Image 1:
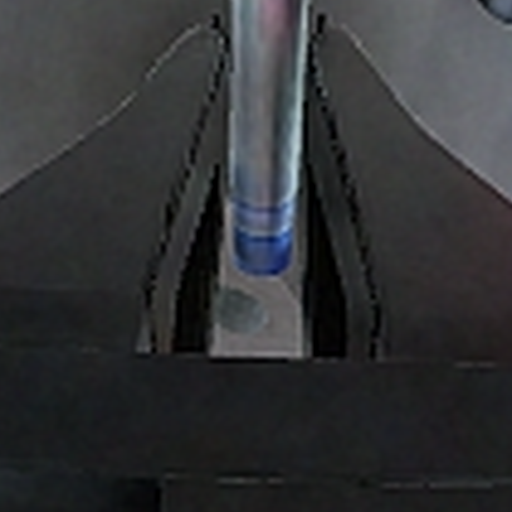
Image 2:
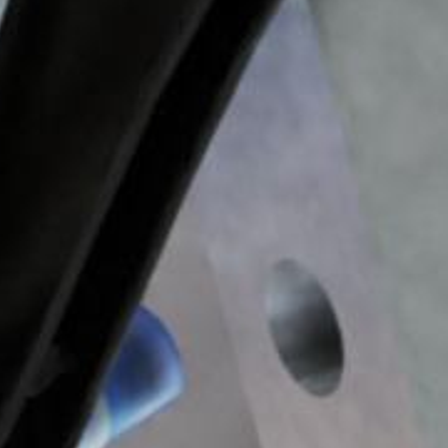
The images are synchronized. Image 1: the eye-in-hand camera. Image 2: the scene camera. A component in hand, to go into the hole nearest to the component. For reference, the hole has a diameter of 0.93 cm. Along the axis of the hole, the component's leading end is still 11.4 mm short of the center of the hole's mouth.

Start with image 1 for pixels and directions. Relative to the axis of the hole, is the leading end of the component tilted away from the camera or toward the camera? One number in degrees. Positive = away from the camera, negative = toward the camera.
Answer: 5
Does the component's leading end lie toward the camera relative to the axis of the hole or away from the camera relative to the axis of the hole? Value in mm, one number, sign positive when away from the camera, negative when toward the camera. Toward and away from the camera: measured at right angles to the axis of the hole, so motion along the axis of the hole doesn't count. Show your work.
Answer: Image 1: leading end at (262, 260), hole at (235, 310)
Image 2: leading end at (143, 351), hole at (303, 328)
Let g be the gap along the axis, d the offset away from image 1's camera, and s the offset to the right in image 1
s ≈ 0.4 mm
In image 1 it looks 7.3 mm out along the axis: 0.78 g + 0.62 d = 7.3
In image 2 it looks -2.0 mm across the axis (down is positive): 0.63 d - 0.78 s = -2.0
Solving: g = 11.5 mm, d = -2.7 mm
So: -2.7
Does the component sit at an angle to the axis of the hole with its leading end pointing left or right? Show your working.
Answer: Leading end at (262, 260)
30 mm back along its center line: (268, 61)
If it were straight, that would be at (348, 73)
The difference has a component of 77.7 px left
At about 8.57 px/mm, that's 77.7 / 8.57 = 9.1 mm
Its tail end leans asin(9.1 / 30) = 18° that way, so its leading end points right
So: right
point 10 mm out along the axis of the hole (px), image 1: (260, 256)
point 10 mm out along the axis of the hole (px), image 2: (163, 377)
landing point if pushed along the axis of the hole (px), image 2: (305, 294)
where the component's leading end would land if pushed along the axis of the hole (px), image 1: (233, 322)
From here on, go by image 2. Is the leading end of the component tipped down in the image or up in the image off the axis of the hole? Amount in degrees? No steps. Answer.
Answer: up, 10°
